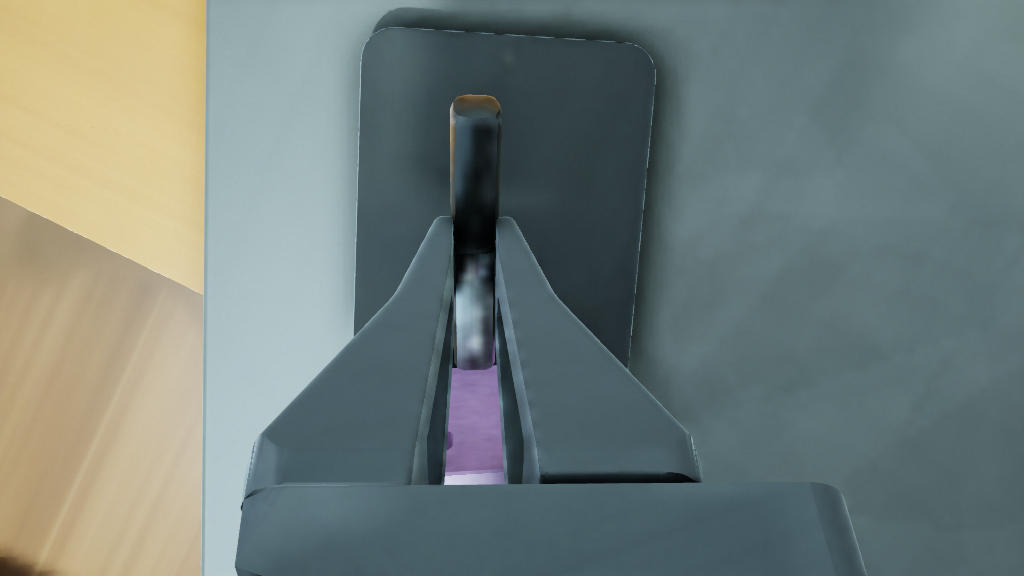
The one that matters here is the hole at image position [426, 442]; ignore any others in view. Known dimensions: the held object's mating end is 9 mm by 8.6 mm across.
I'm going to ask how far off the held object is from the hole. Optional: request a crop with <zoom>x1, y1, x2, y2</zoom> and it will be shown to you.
<zoom>300, 130, 650, 480</zoom>
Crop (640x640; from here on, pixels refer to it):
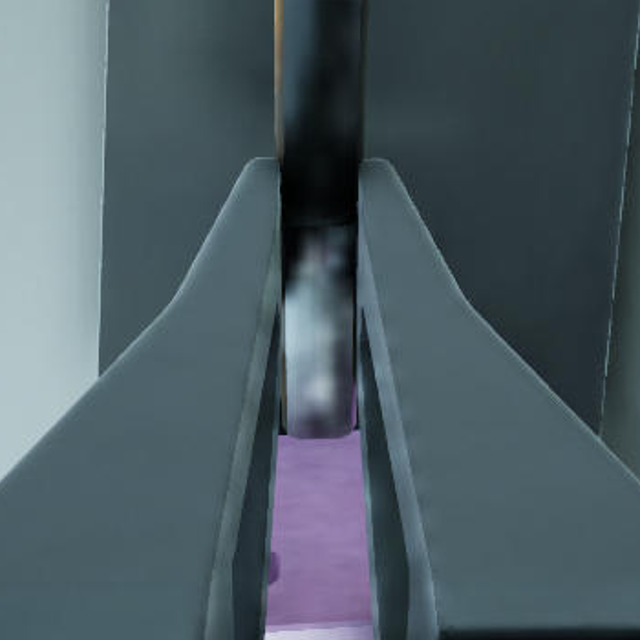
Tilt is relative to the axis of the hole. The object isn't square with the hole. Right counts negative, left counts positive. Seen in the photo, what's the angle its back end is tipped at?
-2.6°
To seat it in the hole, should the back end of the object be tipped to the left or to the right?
left
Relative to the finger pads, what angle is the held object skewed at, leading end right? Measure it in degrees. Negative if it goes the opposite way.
-0.2
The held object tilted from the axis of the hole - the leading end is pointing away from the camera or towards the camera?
Away
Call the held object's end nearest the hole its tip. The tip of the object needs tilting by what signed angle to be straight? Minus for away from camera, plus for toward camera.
+27.6°
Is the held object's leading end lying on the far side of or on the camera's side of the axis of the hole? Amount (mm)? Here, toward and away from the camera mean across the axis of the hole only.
Camera's side, 2.1 mm
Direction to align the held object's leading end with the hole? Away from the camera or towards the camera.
Away
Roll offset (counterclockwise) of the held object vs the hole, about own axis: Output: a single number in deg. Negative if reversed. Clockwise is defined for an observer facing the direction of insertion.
+1.9
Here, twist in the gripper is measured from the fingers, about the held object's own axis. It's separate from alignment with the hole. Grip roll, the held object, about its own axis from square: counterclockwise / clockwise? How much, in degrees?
Counterclockwise, 1.4°
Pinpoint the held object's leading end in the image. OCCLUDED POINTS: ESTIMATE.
(318, 415)
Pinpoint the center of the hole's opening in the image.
(231, 570)
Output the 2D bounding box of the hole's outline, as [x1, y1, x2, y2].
[179, 550, 280, 592]
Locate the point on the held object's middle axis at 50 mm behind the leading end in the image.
(321, 52)
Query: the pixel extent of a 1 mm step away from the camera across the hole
3.2
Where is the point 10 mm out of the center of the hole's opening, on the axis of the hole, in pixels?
(224, 492)
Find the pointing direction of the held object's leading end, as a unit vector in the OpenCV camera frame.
[-0.03, 0.76, 0.65]
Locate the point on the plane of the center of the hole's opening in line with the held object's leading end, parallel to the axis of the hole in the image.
(330, 568)
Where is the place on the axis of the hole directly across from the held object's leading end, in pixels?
(217, 418)
